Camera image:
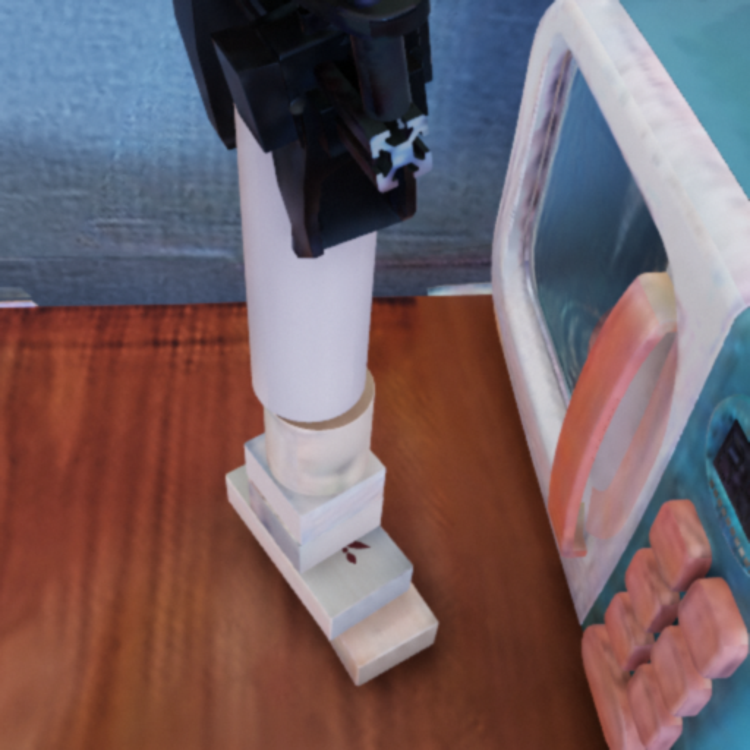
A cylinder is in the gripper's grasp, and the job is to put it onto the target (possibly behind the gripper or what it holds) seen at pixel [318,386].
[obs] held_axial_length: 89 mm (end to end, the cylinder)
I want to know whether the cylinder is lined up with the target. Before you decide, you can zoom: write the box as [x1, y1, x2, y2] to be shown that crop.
[140, 190, 440, 490]
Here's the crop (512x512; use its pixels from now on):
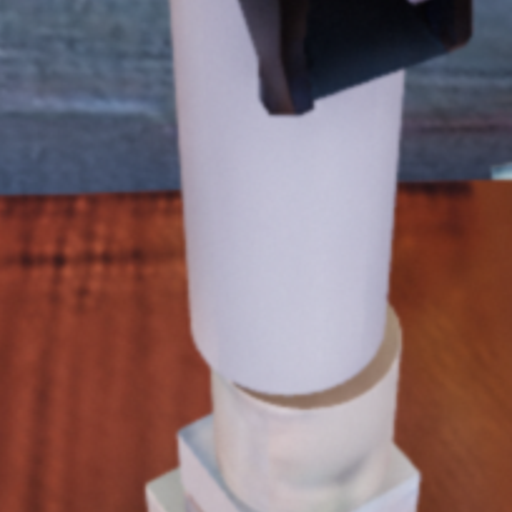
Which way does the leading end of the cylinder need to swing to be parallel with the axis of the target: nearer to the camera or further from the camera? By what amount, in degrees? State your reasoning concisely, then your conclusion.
If it were straight, the cylinder would be seen about 41° from end-on
It's seen about 42° from end-on
Its top leans 42 - 41 = 1° further from the camera, so its leading end points nearer to the camera
=> 1 deg further
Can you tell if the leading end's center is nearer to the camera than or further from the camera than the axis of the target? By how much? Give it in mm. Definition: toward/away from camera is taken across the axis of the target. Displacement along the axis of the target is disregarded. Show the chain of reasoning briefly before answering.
Leading end at x=288, y=321, target at x=305, y=334
Gap along the axis ≈ 0.4 mm
Pushed straight on, it lands at x=288, y=323
Its miss has a component of 10.6 px further from the camera
Scale that way ≈ 4.93 px/mm
Offset = 10.6 / 4.93 = 2.2 mm
=> 2.2 mm further
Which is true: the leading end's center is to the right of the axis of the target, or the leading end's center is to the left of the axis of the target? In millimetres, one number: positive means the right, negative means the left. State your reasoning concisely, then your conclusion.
Leading end at x=288, y=321, target at x=305, y=334
Gap along the axis ≈ 0.4 mm
Pushed straight on, it lands at x=288, y=323
Its miss has a component of 16.9 px to the left
Scale that way ≈ 6.52 px/mm
Offset = 16.9 / 6.52 = 2.6 mm
=> -2.6
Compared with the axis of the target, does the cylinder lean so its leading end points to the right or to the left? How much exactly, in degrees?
0 deg
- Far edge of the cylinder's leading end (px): x=289, y=252
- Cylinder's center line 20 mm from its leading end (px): x=289, y=230
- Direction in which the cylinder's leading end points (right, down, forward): [-0.06, 0.67, 0.74]
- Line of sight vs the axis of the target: 40 deg
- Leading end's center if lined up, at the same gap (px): x=305, y=332
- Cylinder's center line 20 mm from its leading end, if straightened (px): x=288, y=231
